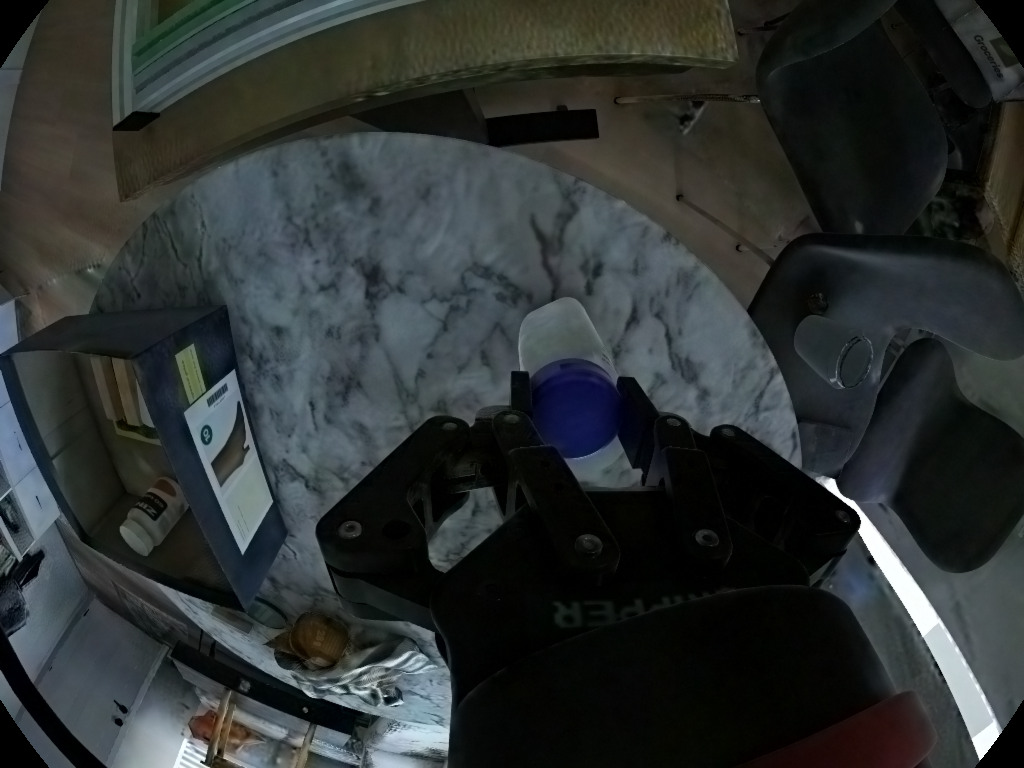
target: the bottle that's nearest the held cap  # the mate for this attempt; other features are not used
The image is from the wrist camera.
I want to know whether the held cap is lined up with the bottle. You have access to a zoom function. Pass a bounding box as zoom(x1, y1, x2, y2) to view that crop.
zoom(390, 240, 680, 530)
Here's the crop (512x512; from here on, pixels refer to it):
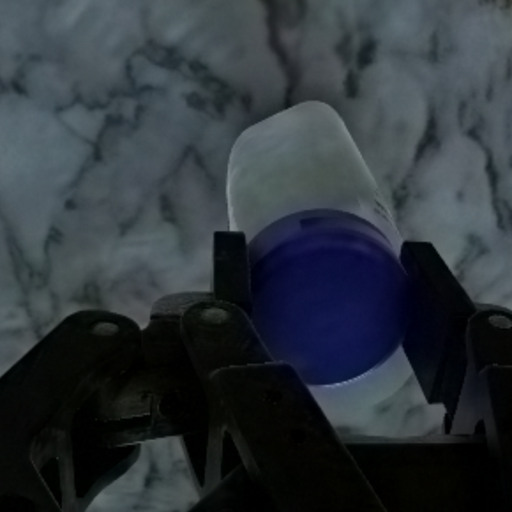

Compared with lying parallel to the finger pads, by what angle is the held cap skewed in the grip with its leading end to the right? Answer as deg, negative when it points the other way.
+1

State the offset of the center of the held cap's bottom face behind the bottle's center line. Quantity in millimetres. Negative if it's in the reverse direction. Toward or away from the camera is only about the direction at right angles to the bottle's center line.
-25.1

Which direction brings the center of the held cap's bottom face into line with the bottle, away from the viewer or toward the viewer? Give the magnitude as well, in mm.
away, 25.1 mm

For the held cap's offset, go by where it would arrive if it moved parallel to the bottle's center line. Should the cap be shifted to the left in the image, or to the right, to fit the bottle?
It should be shifted to the right.

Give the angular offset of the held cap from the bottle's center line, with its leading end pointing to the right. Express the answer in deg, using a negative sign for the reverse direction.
-1
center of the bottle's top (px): x=350, y=356
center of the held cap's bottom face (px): x=316, y=283
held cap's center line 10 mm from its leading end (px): x=322, y=304
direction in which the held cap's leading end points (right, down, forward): [0.00, -0.44, 0.90]
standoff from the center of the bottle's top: 2.8 mm
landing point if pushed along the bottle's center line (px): x=315, y=278
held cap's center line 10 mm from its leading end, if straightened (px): x=321, y=304
